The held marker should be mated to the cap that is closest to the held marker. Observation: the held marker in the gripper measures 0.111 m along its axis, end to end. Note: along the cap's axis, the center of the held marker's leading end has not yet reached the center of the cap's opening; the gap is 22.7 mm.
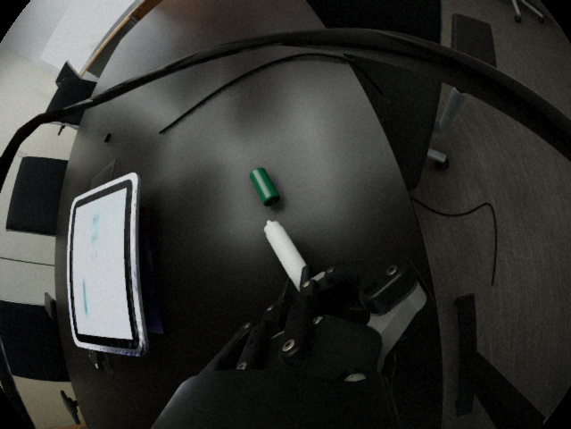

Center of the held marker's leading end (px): (268, 220)
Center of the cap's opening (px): (272, 201)
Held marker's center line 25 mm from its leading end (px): (281, 242)
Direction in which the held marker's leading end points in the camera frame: [-0.48, -0.74, 0.48]
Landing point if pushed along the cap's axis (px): (258, 201)
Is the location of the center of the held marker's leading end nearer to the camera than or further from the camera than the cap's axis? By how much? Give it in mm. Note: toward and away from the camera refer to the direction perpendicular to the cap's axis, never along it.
Unclear from this view: probably between 19.0 mm nearer and 8.0 mm nearer. I'd look again from closer, or from another side.
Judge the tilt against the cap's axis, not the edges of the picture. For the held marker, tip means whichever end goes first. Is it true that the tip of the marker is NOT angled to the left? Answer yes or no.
no
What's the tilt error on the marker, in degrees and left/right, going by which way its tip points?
3.1° left
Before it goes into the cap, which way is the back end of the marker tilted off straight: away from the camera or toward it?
The back end is tilted 6.9° toward the camera.
